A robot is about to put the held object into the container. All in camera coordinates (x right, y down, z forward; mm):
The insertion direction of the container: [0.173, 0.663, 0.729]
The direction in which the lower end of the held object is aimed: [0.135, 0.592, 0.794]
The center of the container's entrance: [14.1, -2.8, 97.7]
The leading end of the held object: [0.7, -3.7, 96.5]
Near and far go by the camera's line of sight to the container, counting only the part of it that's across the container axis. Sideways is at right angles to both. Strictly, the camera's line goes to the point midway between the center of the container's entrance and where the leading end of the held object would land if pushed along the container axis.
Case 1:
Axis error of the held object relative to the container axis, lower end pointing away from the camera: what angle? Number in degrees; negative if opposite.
5.7

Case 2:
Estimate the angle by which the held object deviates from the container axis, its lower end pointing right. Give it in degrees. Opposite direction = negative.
-1.8

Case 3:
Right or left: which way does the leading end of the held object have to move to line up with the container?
right
